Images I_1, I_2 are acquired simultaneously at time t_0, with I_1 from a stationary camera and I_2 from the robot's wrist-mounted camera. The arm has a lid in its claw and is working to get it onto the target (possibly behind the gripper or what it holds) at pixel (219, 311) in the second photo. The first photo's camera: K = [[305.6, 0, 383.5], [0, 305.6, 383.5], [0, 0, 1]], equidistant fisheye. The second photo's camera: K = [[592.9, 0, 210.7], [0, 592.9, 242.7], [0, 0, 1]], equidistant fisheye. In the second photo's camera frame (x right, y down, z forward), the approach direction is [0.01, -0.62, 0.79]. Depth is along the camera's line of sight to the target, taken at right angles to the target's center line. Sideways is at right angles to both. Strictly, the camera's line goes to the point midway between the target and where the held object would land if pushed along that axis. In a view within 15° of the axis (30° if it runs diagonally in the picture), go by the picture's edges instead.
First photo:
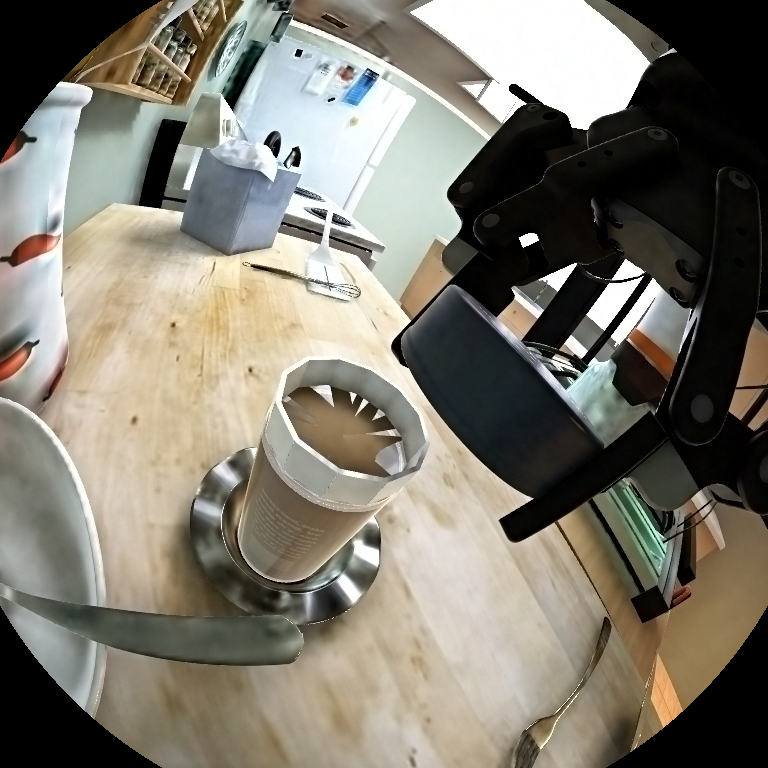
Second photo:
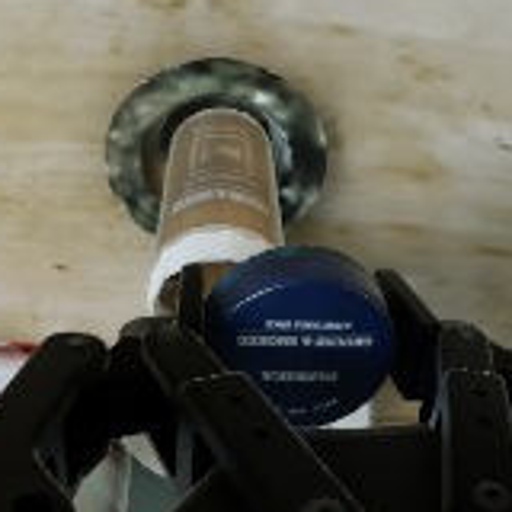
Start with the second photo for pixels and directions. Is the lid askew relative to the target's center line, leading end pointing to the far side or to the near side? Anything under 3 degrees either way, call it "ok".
Far side
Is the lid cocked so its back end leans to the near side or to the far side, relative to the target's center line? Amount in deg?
Near side, 10 degrees
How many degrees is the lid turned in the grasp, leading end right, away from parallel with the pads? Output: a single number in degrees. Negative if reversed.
1
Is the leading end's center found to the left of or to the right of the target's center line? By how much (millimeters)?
Right, 21.6 mm
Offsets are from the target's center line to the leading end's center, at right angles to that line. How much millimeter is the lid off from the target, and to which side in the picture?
21.6 mm to the right
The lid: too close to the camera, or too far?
Too close
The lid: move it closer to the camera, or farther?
Farther
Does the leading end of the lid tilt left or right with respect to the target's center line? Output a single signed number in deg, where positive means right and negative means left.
-3
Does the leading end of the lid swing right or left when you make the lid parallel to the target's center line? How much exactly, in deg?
Right, 3 degrees
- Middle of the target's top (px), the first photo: (358, 409)
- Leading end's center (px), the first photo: (485, 407)
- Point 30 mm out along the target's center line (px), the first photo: (414, 318)
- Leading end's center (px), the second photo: (293, 327)
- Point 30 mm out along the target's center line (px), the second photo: (219, 385)
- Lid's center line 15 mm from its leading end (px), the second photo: (301, 361)
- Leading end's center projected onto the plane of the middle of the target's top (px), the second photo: (286, 274)
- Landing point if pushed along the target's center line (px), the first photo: (435, 461)
